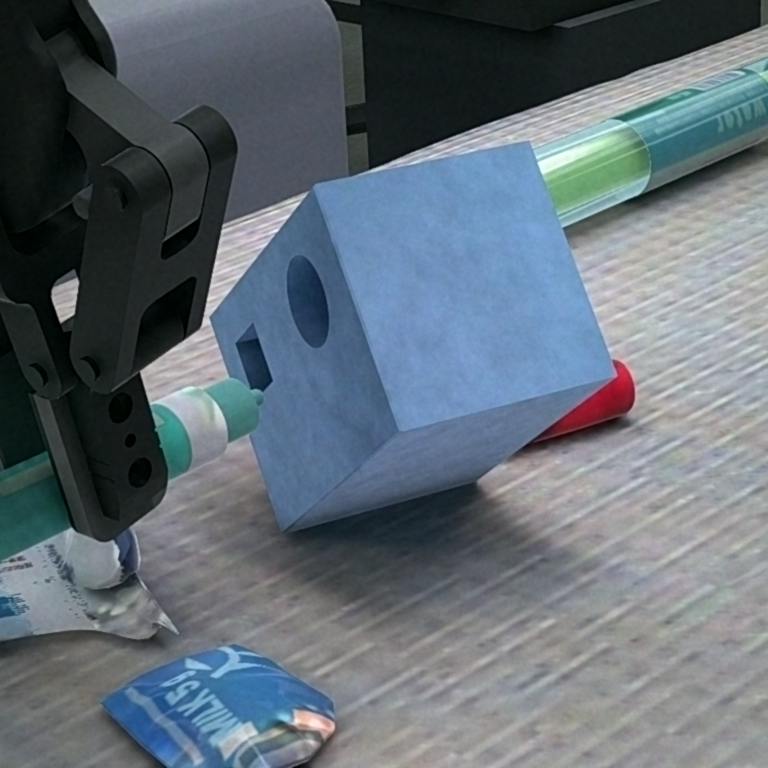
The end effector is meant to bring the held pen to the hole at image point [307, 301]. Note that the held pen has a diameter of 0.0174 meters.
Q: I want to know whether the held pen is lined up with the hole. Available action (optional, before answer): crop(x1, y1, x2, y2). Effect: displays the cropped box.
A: crop(40, 180, 460, 600)
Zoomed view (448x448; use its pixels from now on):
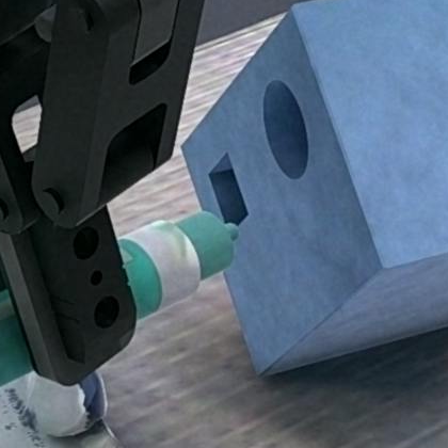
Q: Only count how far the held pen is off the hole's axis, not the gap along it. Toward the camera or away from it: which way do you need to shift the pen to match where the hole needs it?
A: Away
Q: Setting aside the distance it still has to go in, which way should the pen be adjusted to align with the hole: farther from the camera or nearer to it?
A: Farther
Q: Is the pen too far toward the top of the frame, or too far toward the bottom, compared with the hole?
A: Too far toward the bottom
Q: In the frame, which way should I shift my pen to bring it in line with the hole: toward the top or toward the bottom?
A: top
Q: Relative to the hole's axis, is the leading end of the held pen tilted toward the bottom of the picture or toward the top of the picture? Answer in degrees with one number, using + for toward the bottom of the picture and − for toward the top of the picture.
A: -8
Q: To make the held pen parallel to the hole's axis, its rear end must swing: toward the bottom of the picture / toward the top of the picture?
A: Up
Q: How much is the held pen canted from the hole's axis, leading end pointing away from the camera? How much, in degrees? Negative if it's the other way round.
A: 18
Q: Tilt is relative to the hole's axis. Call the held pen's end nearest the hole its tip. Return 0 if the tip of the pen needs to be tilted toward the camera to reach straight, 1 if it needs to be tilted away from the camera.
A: 0
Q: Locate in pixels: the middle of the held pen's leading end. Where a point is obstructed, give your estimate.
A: (236, 229)
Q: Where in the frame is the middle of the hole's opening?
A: (285, 129)
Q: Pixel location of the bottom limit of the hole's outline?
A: (297, 179)
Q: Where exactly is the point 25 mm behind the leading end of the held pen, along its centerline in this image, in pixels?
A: (151, 269)
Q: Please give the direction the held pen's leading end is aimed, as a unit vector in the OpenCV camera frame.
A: [0.67, -0.32, 0.67]
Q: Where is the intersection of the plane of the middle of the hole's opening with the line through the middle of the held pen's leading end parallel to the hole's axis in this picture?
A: (312, 211)
